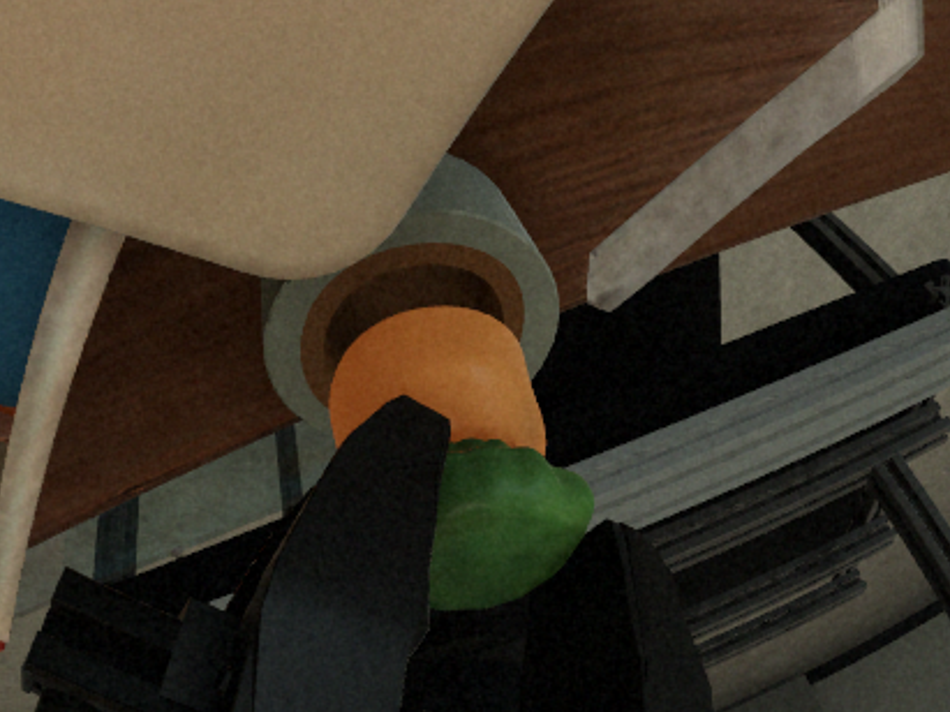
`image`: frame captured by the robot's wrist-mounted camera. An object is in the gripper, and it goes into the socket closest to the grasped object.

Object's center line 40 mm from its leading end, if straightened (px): [488, 578]
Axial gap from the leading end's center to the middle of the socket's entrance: 23.9 mm
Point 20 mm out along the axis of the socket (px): [436, 407]
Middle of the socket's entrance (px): [416, 344]
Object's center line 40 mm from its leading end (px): [484, 553]

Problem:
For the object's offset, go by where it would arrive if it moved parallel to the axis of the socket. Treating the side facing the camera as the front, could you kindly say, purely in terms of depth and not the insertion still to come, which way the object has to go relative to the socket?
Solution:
Toward the back

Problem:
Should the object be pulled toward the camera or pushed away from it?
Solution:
pushed
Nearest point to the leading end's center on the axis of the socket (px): [441, 421]
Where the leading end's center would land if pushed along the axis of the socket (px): [406, 318]

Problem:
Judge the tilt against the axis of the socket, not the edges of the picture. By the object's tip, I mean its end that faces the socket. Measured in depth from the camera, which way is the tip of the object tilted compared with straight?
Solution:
Away from the camera

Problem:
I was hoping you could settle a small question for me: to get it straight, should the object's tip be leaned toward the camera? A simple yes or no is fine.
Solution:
Yes
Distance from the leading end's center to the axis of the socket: 7.9 mm
